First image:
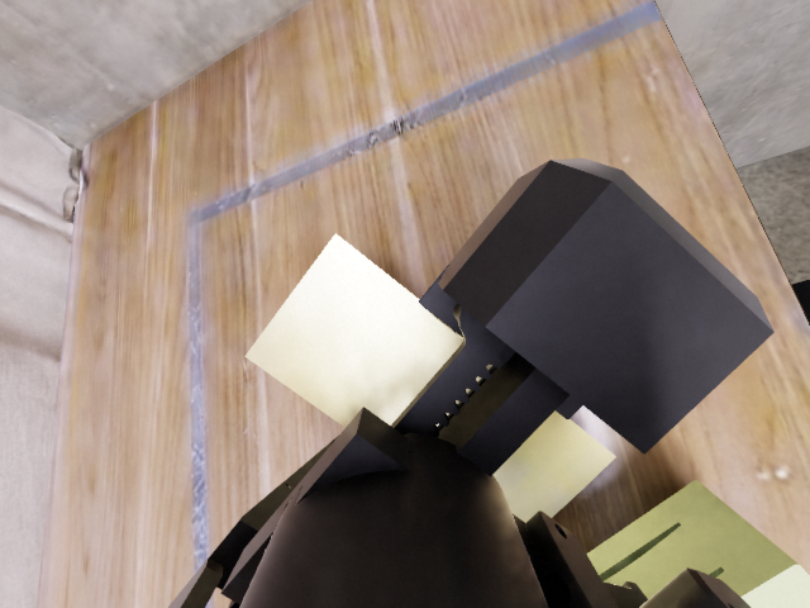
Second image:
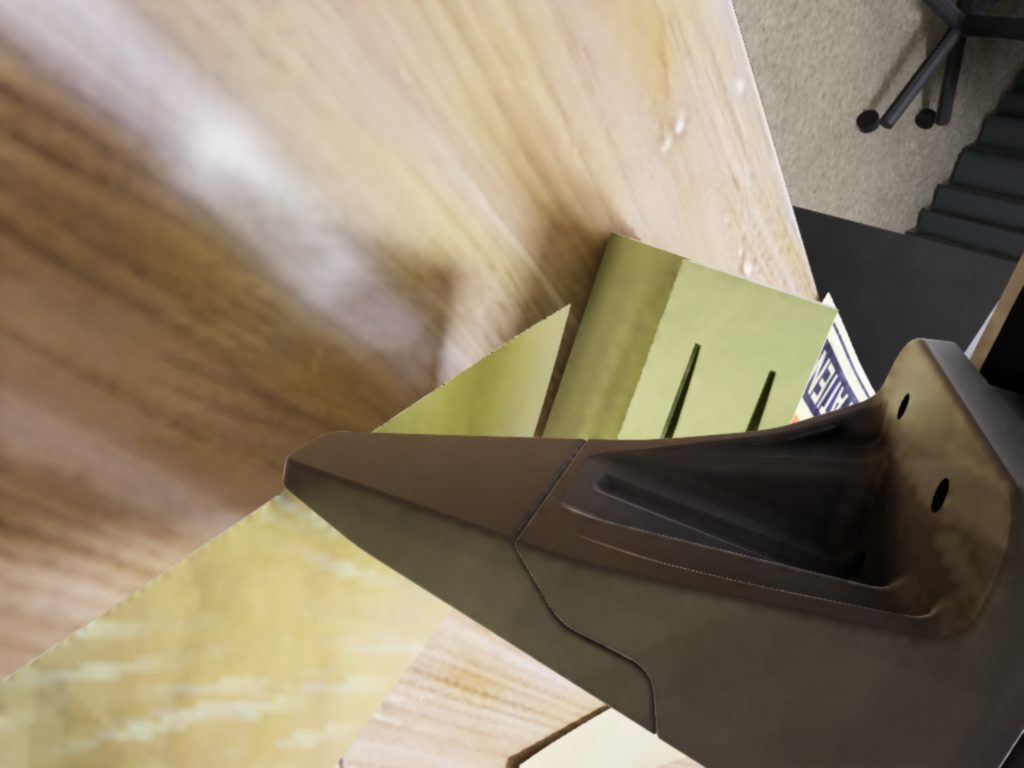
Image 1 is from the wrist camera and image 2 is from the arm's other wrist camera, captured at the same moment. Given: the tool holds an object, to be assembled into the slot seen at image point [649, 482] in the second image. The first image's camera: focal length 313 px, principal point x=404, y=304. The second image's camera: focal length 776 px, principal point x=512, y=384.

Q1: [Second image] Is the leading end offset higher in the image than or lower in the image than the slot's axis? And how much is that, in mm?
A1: higher, 12.6 mm
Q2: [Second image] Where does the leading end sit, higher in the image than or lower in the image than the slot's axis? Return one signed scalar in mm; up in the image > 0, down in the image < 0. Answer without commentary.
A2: 12.6
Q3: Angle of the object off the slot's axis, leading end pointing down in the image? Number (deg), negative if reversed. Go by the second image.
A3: -9
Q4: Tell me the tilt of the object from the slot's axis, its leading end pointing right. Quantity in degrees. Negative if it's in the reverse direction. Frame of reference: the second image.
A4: -1
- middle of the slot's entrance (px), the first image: x=605, y=575
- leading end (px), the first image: x=565, y=505
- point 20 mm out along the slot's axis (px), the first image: x=577, y=547
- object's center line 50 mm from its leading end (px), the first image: x=500, y=456
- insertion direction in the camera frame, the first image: [0.69, 0.72, 0.07]
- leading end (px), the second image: x=532, y=435
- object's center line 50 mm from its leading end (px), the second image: x=464, y=508
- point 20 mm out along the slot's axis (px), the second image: x=634, y=501
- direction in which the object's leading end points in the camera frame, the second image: [0.33, -0.27, 0.90]
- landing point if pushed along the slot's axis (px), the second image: x=539, y=431
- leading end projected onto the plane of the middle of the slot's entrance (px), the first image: x=572, y=513
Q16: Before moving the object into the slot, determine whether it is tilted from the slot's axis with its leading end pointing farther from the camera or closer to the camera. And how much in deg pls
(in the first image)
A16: farther, 1°
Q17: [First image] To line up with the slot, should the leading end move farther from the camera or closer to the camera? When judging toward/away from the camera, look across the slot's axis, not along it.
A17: closer
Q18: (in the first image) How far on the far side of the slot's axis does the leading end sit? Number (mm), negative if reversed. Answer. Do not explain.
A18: 33.5
